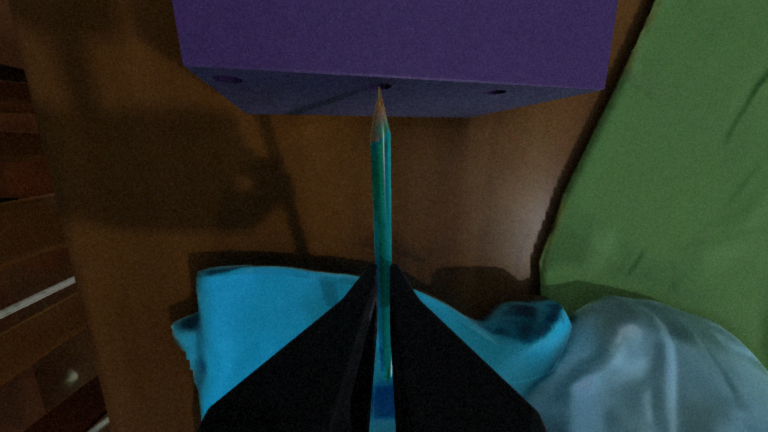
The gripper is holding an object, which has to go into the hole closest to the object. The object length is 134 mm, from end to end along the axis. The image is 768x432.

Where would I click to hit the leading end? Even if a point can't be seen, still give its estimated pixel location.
x=379, y=86
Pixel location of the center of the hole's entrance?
x=380, y=86
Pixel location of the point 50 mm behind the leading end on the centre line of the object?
x=382, y=233
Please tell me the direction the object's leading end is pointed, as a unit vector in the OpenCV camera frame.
[-0.02, -0.89, -0.46]
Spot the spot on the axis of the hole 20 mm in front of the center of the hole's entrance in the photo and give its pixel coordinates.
x=381, y=153
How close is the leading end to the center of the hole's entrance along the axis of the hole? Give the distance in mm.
0.9 mm
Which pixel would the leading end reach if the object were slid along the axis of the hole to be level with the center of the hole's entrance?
x=379, y=83
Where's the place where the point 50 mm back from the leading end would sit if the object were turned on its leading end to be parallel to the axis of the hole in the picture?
x=382, y=248
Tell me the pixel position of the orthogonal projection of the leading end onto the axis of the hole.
x=380, y=89
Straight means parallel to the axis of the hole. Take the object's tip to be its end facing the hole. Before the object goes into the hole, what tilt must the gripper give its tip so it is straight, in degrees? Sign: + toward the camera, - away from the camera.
-14°
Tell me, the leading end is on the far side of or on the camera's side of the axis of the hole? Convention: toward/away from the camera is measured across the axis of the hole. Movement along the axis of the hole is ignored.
Camera's side
